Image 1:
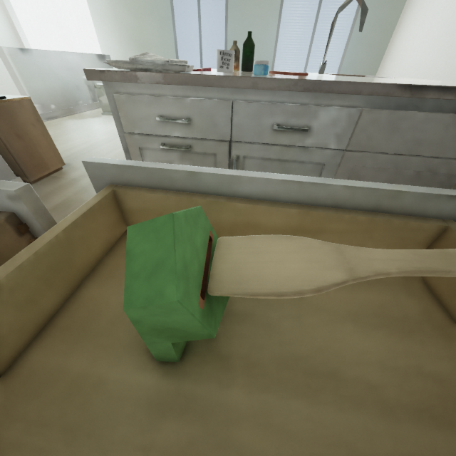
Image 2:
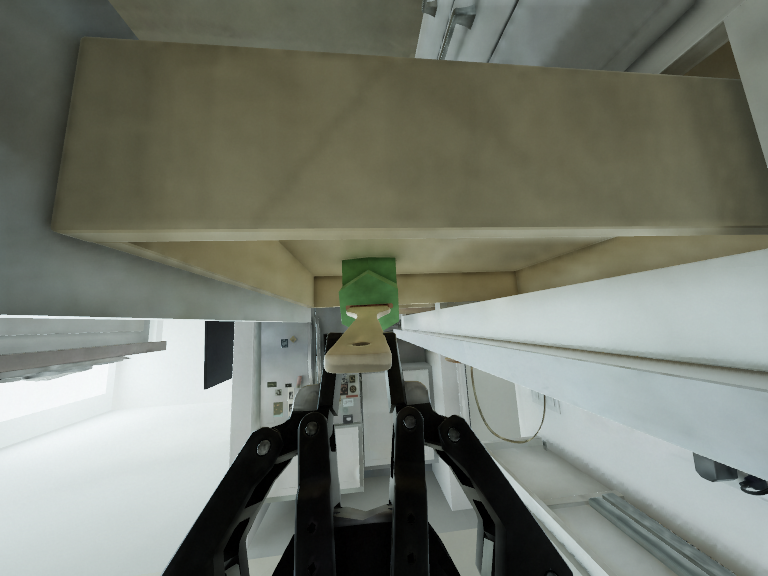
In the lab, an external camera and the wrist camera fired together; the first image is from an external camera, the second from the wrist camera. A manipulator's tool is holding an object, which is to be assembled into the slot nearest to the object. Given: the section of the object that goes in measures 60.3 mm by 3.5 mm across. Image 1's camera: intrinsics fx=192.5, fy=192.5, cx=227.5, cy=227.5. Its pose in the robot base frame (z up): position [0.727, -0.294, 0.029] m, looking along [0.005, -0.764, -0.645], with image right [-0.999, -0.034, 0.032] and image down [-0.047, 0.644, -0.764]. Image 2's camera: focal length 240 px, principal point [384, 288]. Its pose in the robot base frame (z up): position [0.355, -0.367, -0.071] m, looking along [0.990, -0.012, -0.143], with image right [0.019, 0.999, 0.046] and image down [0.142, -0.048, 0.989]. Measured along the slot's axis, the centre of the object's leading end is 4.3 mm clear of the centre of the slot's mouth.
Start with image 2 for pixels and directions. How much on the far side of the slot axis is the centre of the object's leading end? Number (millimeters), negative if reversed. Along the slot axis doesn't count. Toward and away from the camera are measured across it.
0
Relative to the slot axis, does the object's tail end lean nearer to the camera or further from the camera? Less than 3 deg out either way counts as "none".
Nearer
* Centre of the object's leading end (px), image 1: [212, 262]
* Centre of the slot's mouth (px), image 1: [207, 263]
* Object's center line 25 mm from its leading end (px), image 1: [242, 262]
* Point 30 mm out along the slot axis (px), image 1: [241, 255]
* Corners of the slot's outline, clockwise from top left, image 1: [209, 234], [212, 239], [204, 301], [200, 296]
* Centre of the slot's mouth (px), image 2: [369, 306]
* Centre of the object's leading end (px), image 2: [369, 307]
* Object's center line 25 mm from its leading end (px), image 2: [368, 308]
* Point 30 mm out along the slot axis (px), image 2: [368, 313]
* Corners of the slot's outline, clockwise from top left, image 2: [349, 305], [388, 303], [389, 307], [349, 309]
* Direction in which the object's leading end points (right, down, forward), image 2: [-0.05, 0.01, 1.00]
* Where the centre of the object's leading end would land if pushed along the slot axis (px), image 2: [369, 306]
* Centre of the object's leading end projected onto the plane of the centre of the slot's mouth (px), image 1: [207, 263]
